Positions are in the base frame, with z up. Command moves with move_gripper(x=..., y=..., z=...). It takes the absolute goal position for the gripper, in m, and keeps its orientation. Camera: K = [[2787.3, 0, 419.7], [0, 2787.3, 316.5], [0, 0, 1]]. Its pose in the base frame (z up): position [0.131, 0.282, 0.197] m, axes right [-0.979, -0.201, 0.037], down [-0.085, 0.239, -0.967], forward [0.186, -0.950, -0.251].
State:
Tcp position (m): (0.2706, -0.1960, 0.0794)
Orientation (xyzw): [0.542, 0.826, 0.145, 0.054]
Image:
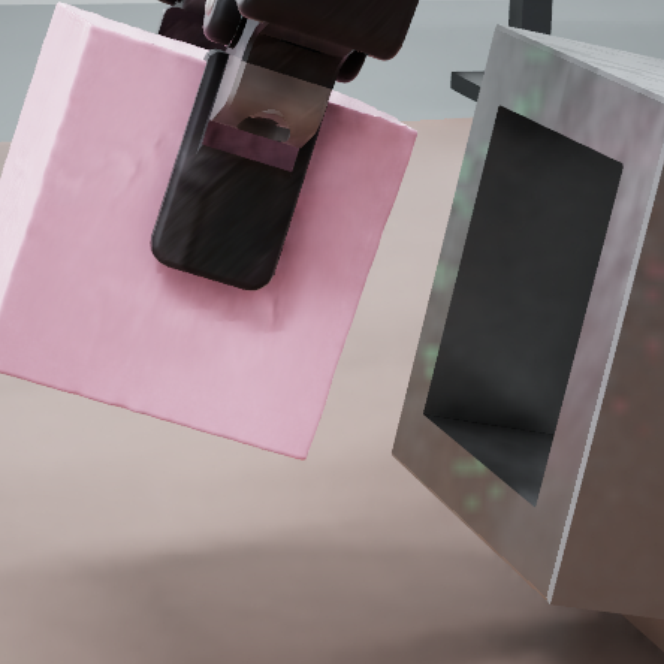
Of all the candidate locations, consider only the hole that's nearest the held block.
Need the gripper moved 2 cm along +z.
move_gripper(x=0.2706, y=-0.1960, z=0.0994)
